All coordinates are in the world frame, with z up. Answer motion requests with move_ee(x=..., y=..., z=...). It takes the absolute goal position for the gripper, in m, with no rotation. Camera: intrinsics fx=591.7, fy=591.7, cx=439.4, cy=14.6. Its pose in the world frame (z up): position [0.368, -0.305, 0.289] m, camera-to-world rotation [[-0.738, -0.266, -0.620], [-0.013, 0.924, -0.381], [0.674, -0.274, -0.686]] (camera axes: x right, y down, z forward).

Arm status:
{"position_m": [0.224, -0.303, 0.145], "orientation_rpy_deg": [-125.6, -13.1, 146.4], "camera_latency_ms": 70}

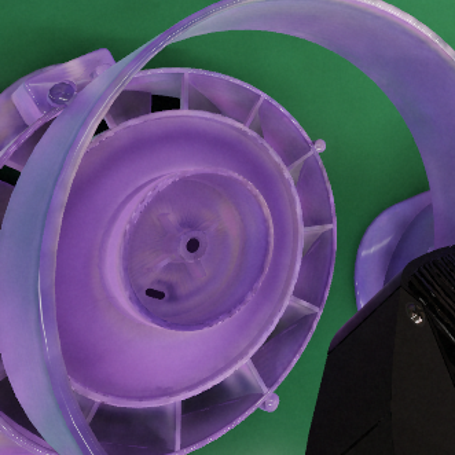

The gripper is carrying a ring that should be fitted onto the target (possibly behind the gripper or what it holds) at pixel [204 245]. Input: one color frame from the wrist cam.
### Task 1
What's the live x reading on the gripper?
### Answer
0.224 m
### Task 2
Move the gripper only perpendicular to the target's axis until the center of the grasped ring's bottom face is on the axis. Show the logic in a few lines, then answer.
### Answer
Now at [0.224, -0.303, 0.145]
Move by [0.003, 0.004, 0.000]
x: 0.224 + 0.003 = 0.227
y: -0.303 + 0.004 = -0.299
z: 0.145 + 0.000 = 0.145
Answer: move_ee(x=0.227, y=-0.299, z=0.145)
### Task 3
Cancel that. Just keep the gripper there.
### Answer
move_ee(x=0.224, y=-0.303, z=0.145)
